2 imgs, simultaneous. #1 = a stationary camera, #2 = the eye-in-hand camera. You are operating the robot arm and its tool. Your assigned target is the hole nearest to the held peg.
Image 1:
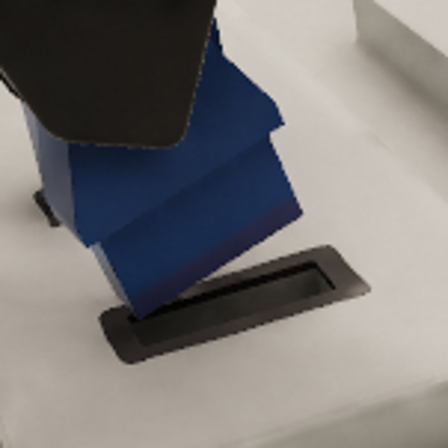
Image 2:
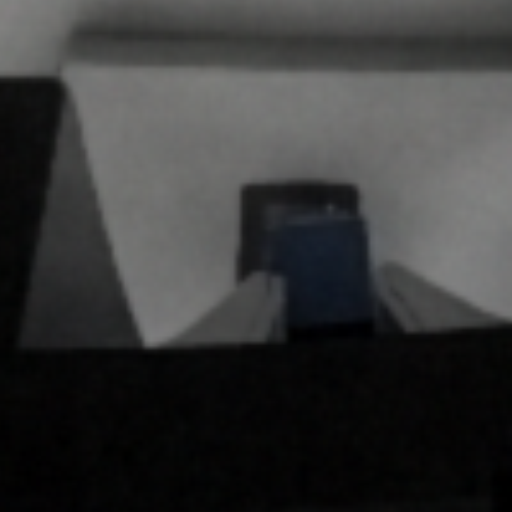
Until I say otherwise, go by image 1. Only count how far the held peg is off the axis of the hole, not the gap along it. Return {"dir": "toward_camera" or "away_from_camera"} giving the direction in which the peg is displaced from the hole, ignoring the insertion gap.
{"dir": "away_from_camera"}

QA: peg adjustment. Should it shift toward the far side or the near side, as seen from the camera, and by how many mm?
Near side, 2.7 mm

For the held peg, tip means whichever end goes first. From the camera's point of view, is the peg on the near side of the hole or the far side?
The far side.

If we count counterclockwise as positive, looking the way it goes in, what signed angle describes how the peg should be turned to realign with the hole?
-8.2°

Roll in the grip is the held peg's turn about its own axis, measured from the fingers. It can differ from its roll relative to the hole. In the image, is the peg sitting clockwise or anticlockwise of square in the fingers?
anticlockwise

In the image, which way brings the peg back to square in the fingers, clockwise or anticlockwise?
clockwise

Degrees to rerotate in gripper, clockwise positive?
+3.2°

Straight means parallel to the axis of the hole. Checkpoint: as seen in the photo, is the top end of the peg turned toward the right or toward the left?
left

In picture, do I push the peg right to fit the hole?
Yes

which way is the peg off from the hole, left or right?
left

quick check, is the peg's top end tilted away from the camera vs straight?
no
